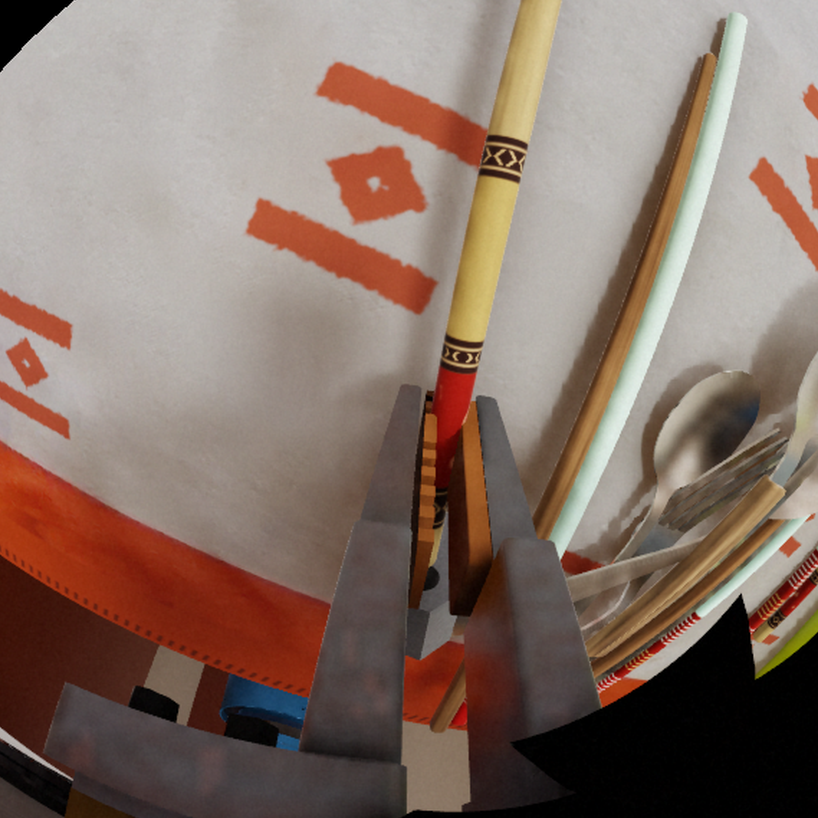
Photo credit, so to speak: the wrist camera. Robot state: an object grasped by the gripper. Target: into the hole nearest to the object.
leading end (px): (421, 559)
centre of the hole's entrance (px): (421, 576)
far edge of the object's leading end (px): (422, 549)
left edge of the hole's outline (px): (402, 572)
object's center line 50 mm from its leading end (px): (463, 344)
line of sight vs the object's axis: 44°
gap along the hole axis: 2 mm
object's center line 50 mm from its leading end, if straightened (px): (459, 344)
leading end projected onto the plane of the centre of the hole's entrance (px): (419, 566)

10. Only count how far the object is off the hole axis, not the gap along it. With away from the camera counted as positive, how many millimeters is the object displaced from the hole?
3 mm

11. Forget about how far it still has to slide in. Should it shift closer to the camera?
Yes

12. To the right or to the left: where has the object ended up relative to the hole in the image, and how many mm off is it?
To the left, 1 mm

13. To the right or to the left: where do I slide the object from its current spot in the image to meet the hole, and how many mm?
To the right, 1 mm

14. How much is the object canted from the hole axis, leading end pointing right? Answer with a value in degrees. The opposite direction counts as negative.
-1

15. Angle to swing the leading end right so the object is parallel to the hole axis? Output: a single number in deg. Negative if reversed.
1

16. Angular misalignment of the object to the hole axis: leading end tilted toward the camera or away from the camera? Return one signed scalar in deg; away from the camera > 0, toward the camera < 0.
-1

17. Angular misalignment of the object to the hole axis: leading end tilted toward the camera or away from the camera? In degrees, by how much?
toward, 1°
